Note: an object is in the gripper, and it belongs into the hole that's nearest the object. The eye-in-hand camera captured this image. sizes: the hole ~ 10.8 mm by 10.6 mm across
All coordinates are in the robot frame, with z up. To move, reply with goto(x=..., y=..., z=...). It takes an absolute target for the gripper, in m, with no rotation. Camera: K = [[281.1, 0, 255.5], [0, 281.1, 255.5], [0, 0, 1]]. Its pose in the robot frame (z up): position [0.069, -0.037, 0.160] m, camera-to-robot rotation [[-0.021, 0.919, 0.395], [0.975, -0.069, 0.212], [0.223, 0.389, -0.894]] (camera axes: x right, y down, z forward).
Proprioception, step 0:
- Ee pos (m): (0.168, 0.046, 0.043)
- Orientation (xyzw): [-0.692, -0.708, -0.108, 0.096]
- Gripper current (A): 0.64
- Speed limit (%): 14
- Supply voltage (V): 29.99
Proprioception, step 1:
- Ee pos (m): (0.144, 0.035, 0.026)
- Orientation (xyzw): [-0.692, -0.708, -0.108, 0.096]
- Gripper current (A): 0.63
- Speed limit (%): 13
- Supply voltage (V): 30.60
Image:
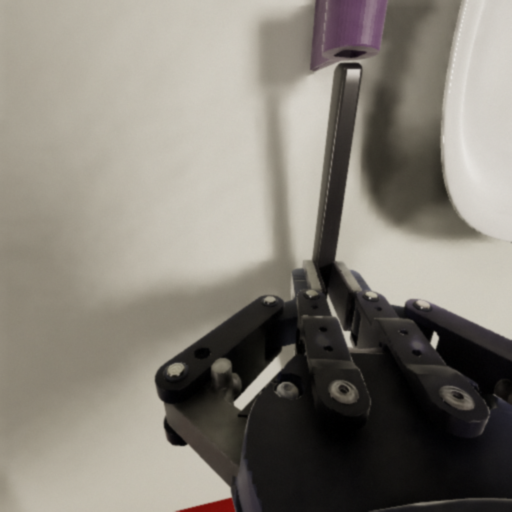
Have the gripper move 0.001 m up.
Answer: goto(x=0.144, y=0.035, z=0.027)

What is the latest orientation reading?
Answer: [-0.692, -0.708, -0.108, 0.096]
